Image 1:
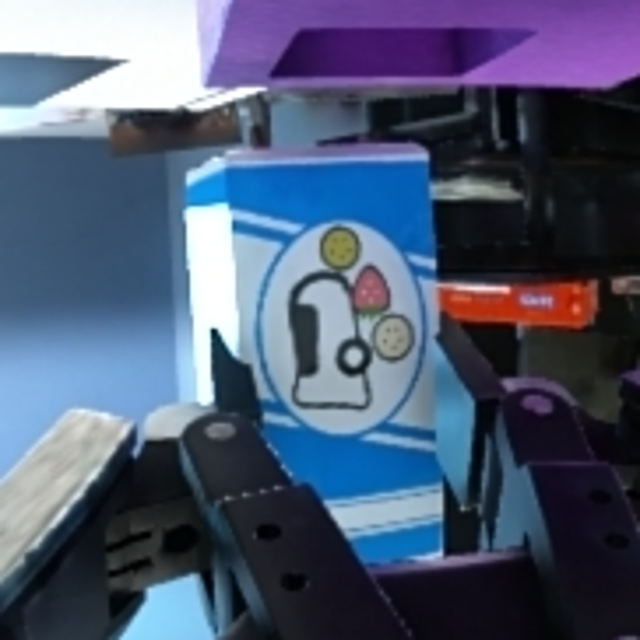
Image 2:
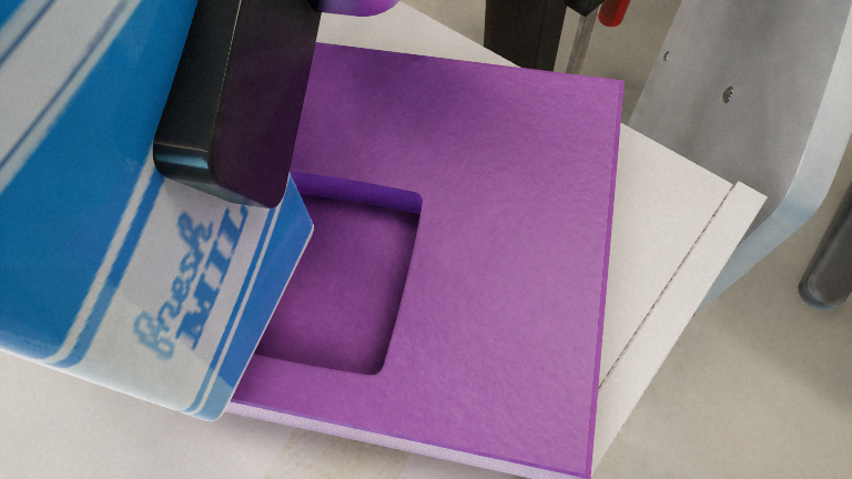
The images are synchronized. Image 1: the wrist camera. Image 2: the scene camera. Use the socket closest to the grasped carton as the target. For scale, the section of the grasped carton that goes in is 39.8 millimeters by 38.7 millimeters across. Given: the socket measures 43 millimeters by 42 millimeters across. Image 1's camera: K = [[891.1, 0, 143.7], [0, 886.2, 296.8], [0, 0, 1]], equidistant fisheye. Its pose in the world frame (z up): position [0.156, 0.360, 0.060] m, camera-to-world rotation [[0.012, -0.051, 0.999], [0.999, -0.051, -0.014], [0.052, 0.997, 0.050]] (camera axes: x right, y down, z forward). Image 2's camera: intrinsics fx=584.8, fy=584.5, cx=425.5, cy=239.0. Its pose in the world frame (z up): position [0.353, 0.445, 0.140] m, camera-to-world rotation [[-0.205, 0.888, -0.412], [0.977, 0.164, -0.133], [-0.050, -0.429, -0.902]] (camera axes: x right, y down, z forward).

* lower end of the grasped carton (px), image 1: [298, 156]
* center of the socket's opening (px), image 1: [393, 55]
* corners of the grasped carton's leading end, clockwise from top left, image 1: [184, 170], [225, 149], [428, 141], [352, 161]
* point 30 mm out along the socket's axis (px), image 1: [405, 218]
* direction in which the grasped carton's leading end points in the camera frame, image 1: [-0.08, -1.00, -0.06]
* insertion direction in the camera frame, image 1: [-0.05, -1.00, -0.05]
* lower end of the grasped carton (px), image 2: [181, 285]
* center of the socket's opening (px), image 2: [311, 262]
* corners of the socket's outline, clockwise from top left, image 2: [252, 164], [427, 191], [382, 380], [183, 340]
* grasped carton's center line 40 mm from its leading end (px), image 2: [44, 170]
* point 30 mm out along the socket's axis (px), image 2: [271, 192]
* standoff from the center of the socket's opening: 16.6 mm
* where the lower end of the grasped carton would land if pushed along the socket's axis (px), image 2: [215, 314]
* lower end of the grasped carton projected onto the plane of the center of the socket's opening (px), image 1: [292, 72]
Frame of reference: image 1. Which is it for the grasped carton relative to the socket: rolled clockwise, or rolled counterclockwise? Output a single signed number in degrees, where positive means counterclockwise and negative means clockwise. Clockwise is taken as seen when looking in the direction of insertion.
-8
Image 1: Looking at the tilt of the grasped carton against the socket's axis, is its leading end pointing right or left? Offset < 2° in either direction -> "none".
none
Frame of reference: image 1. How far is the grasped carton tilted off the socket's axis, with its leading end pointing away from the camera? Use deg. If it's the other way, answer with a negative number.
-1
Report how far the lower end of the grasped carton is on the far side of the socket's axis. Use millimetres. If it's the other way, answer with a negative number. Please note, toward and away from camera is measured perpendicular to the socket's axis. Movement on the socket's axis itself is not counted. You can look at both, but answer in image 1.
+11.0
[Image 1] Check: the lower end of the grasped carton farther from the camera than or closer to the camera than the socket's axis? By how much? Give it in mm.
farther, 11.0 mm
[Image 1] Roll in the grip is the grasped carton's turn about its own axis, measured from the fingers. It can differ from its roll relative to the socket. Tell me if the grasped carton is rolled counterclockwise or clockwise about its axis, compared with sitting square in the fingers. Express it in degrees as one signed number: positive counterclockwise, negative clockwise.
-9
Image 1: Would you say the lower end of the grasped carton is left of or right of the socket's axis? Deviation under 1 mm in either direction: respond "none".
left
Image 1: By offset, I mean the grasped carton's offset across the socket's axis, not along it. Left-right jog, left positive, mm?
-19.4 mm
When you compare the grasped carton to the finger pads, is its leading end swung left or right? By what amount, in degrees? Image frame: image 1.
left, 1°
